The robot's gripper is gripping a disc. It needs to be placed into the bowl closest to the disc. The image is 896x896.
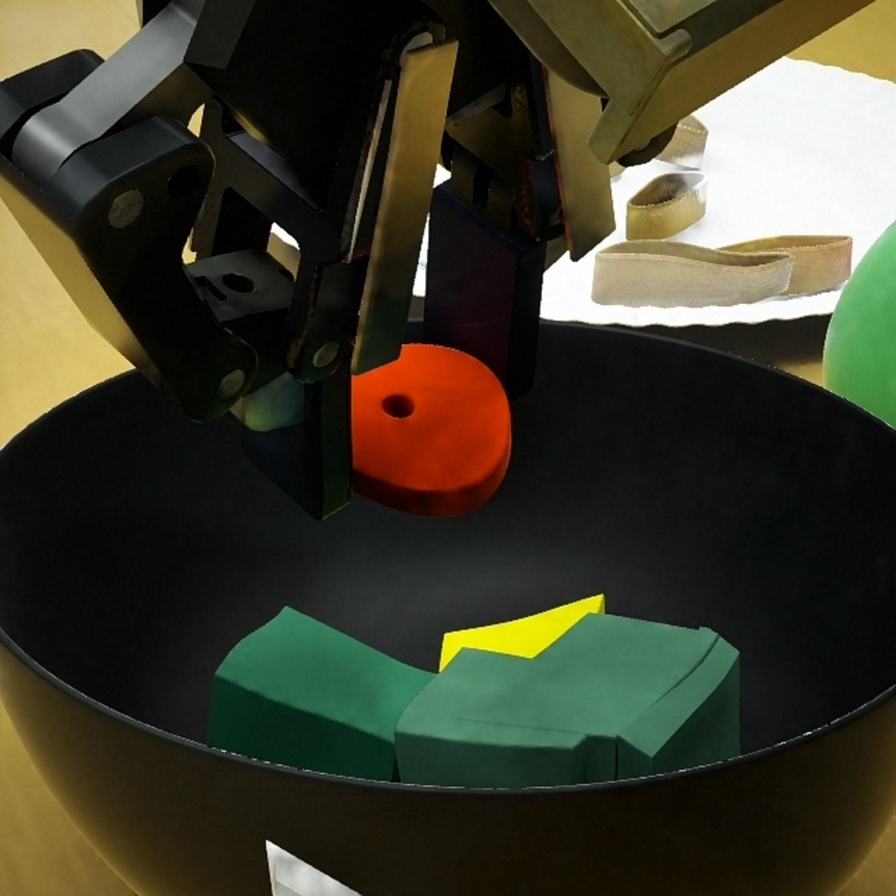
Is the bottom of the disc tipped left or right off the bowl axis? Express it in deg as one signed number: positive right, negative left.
1.2

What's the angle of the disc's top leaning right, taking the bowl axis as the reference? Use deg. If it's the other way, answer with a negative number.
-1.2

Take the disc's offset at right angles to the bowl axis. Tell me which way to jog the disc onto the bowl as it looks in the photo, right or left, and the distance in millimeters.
Right, 9.3 millimeters

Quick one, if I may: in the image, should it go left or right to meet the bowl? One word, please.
right

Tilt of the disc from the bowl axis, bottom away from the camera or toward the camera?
away

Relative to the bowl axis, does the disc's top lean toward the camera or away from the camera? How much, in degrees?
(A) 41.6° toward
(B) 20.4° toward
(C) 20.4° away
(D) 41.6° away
B

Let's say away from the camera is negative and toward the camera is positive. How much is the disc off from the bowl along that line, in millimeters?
-11.0 mm

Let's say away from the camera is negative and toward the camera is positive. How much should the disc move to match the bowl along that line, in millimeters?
+11.0 mm
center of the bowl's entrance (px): (465, 515)
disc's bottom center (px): (411, 445)
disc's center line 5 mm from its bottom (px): (411, 425)
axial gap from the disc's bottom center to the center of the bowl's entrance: 7.6 mm
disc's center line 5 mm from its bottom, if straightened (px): (412, 419)
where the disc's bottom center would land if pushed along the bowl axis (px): (411, 485)
